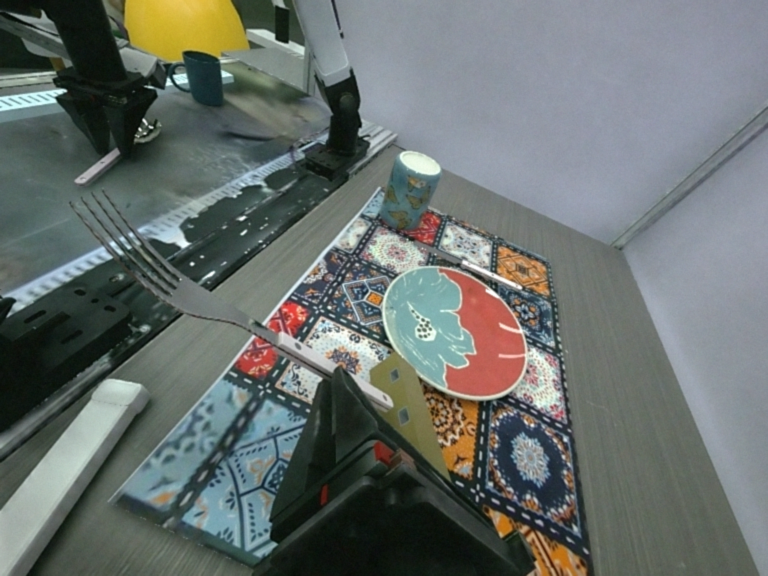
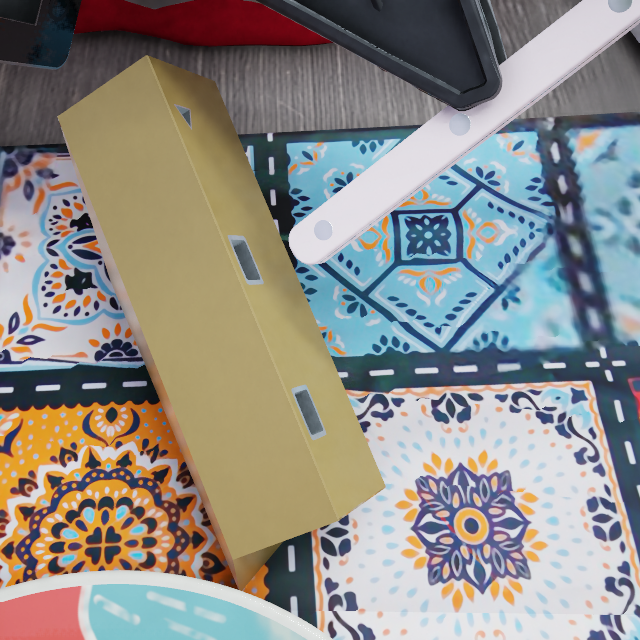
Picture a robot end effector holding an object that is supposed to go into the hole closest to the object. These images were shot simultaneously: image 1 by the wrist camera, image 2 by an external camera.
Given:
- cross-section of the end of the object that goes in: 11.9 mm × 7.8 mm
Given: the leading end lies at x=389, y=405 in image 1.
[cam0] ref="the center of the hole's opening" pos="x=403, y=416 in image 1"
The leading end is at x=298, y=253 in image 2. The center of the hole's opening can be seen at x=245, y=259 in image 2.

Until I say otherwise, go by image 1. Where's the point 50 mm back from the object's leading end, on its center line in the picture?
x=349, y=382

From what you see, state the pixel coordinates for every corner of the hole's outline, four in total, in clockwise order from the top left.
x=398, y=412, x=406, y=407, x=409, y=420, x=401, y=425

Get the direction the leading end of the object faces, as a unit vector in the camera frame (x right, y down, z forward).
[0.59, 0.57, 0.57]

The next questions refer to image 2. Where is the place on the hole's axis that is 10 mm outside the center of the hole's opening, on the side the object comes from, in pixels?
x=274, y=244

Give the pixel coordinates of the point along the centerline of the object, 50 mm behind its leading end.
x=442, y=142

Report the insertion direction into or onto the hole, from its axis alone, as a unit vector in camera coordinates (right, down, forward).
[-0.83, 0.40, 0.39]

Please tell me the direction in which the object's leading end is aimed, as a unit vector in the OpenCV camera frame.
[-0.75, 0.54, 0.37]

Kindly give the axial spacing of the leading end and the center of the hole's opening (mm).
14 mm

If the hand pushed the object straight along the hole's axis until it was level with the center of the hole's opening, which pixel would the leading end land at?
x=257, y=274

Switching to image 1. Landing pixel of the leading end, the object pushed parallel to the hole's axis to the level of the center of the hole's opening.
x=399, y=413

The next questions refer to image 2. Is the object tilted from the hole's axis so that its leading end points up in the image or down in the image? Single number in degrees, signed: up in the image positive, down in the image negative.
-9

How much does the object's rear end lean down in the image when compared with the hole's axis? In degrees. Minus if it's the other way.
-9

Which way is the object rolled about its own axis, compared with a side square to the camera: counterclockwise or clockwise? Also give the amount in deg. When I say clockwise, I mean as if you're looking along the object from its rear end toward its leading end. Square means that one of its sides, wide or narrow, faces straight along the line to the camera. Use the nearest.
clockwise, 12 deg
